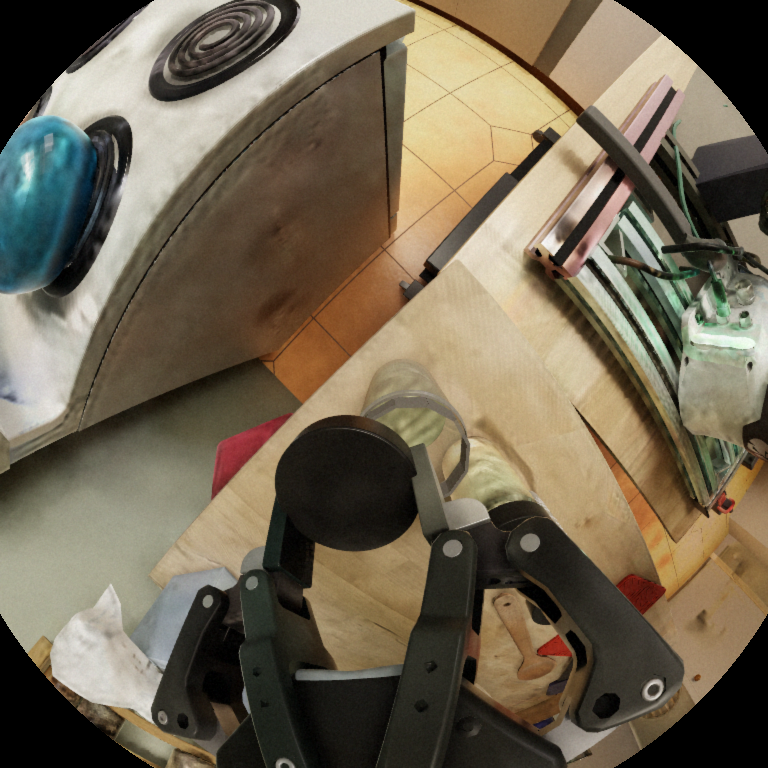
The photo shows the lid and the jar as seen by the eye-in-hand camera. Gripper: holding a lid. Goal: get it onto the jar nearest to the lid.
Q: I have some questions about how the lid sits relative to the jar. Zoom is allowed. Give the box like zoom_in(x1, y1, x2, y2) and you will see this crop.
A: zoom_in(100, 220, 530, 650)
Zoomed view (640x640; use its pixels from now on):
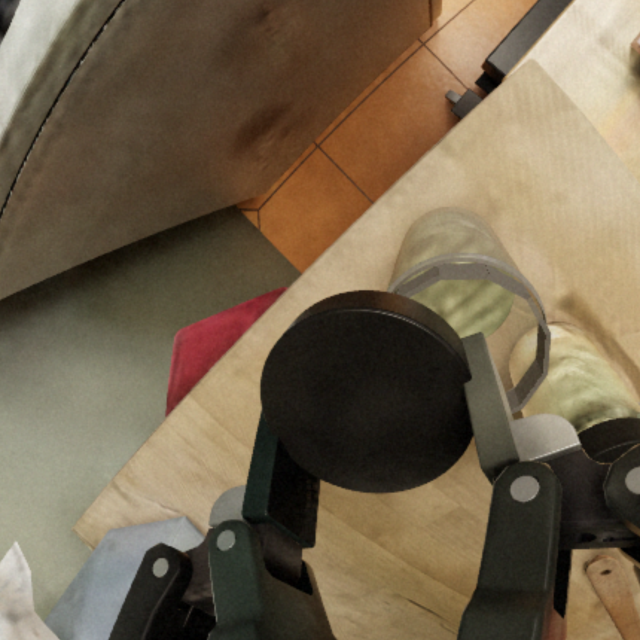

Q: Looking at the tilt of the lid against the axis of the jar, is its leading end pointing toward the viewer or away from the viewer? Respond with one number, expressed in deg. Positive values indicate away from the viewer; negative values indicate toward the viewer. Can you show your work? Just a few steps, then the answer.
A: If it were straight, the lid would be seen about 32° from end-on
It's seen about 30° from end-on
Its tail end leans 32 - 30 = 2° toward the viewer, so its leading end points away from the viewer
Answer: 2

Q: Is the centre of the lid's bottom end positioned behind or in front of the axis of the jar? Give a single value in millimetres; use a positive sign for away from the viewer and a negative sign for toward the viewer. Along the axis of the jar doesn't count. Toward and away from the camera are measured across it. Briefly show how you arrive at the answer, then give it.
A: Leading end at [372, 386], jar at [464, 358]
Gap along the axis ≈ 2.4 mm
Pushed straight on, it lands at [374, 381]
Its miss has a component of 30.1 px away from the viewer
Scale that way ≈ 3.5 px/mm
Offset = 30.1 / 3.5 = 8.6 mm
Answer: 8.6

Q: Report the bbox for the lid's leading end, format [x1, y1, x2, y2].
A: [275, 290, 474, 465]

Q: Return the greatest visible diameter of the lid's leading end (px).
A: 201

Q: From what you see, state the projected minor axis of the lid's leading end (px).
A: 172

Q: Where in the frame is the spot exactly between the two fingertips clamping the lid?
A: [382, 384]

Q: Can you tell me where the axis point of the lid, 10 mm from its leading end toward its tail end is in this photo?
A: [366, 407]

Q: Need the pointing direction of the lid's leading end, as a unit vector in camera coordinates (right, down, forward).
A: [0.04, -0.20, 0.98]

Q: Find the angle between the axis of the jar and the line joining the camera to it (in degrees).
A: 27

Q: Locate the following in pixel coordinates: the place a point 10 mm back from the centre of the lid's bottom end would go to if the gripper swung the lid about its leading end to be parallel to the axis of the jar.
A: [367, 408]

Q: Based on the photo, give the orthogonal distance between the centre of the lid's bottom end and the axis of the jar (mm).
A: 23.5
